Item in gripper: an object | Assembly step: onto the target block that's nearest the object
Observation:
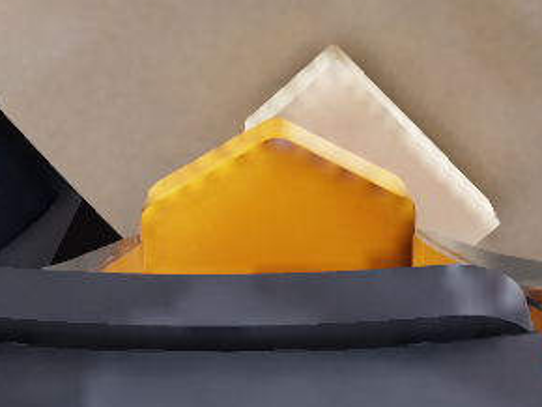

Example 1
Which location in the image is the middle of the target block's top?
(376, 186)

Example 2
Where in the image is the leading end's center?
(278, 251)

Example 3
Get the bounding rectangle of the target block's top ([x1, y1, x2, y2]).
[240, 55, 503, 302]

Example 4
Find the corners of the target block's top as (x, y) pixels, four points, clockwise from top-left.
(240, 142), (338, 55), (503, 223), (409, 302)

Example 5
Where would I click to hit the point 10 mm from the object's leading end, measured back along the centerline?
(279, 271)

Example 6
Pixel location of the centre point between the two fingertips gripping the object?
(272, 252)

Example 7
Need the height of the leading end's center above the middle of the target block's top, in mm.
34.4 mm

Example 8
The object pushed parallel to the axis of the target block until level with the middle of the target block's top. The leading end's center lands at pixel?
(276, 182)

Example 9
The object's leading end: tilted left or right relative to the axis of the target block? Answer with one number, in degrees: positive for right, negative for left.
-1.4

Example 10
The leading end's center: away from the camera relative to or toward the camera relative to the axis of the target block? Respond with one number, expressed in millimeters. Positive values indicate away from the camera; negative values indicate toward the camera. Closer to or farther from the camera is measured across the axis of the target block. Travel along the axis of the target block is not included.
-5.1

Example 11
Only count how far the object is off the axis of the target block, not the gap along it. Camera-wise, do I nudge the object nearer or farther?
farther

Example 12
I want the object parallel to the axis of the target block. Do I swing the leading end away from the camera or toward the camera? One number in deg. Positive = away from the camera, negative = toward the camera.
-5.4

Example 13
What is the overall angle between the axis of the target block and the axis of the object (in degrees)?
5.6 deg
